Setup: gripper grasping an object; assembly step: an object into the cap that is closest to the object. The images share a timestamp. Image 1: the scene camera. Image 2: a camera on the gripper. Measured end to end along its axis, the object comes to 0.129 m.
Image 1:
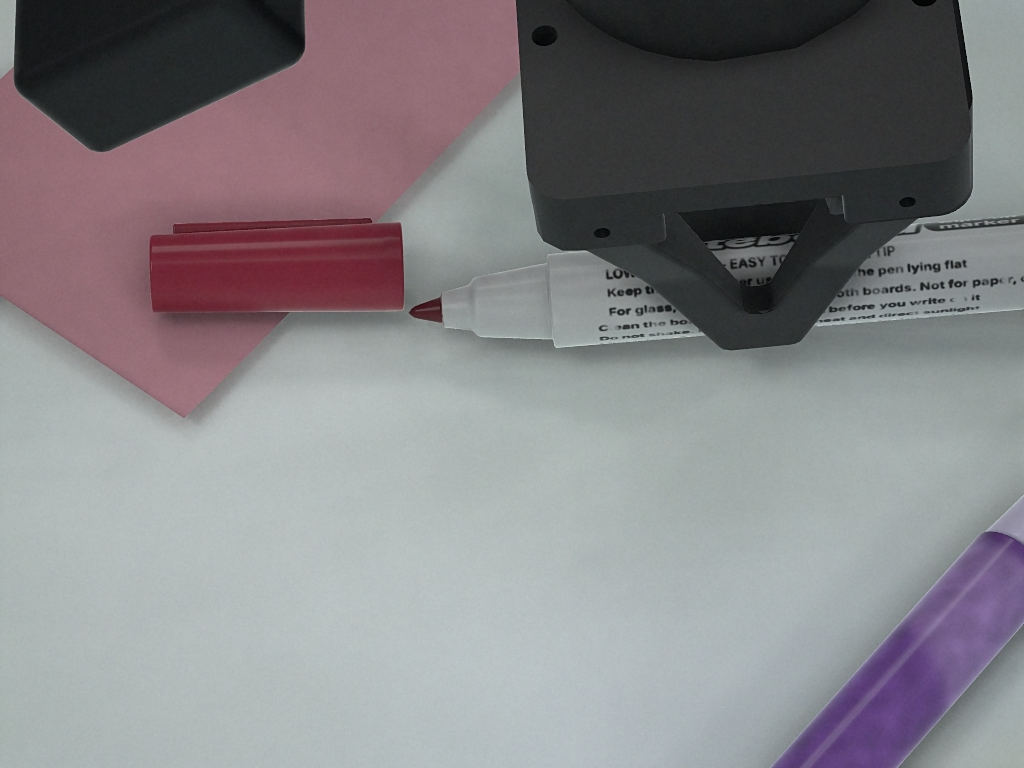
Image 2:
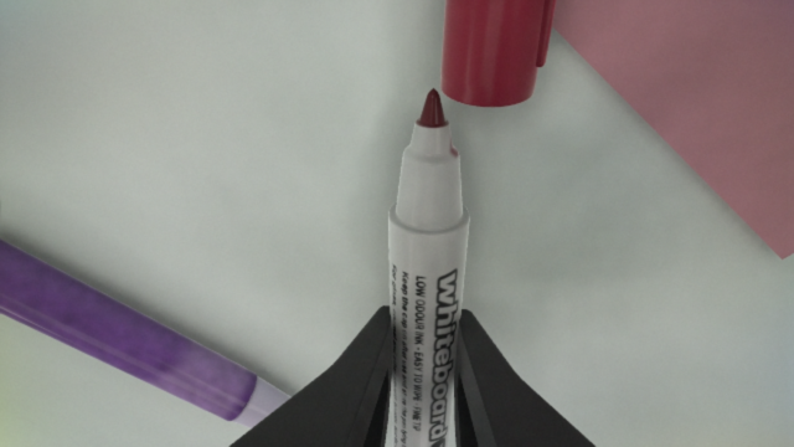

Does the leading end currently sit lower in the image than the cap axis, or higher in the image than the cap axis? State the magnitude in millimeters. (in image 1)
8.2 mm lower
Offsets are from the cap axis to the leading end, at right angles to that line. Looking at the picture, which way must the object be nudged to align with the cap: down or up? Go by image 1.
Up
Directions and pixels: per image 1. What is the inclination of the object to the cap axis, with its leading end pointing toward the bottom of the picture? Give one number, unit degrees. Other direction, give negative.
3
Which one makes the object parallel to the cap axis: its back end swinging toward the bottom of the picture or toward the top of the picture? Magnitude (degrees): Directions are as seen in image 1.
3° down
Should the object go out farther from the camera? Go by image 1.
Yes
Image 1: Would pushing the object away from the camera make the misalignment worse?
No
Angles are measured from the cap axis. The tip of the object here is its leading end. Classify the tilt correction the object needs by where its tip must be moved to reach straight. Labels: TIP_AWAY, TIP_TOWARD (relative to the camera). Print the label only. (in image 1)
TIP_TOWARD
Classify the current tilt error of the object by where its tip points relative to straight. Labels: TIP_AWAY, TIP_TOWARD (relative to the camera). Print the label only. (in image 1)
TIP_AWAY
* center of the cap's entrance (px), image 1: (402, 266)
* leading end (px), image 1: (407, 312)
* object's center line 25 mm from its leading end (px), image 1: (550, 301)
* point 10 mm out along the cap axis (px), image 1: (459, 264)
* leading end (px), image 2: (433, 87)
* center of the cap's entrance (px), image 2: (486, 88)
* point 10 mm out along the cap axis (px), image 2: (481, 141)
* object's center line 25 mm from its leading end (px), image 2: (428, 212)
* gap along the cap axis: 0.6 mm
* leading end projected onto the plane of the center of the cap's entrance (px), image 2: (433, 84)
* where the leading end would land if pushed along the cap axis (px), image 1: (404, 313)
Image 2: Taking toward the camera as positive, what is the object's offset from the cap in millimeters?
-1.1 mm
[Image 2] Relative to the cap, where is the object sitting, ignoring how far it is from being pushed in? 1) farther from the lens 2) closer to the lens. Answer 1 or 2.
1
